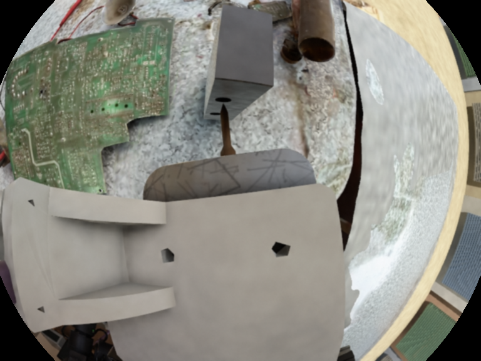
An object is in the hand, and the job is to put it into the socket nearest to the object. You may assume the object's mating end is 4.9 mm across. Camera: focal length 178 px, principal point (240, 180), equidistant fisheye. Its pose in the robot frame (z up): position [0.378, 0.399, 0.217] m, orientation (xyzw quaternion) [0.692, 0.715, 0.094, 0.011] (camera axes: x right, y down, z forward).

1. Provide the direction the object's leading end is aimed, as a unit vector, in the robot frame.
[-0.99, -0.14, -0.02]
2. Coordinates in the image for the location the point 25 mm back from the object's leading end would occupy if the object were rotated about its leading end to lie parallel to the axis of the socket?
(221, 141)
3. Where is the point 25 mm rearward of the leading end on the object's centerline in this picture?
(226, 140)
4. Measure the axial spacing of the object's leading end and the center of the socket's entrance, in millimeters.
2 mm
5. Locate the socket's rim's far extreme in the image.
(223, 102)
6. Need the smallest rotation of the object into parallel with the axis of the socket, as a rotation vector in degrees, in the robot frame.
[0, 1, -8]
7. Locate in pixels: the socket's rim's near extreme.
(223, 97)
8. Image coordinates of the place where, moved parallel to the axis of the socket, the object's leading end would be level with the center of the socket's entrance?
(223, 99)
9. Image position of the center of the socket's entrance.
(223, 99)
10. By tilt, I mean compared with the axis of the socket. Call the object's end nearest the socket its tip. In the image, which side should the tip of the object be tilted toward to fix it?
Right
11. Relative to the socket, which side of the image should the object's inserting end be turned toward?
Right
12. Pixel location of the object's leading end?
(223, 102)
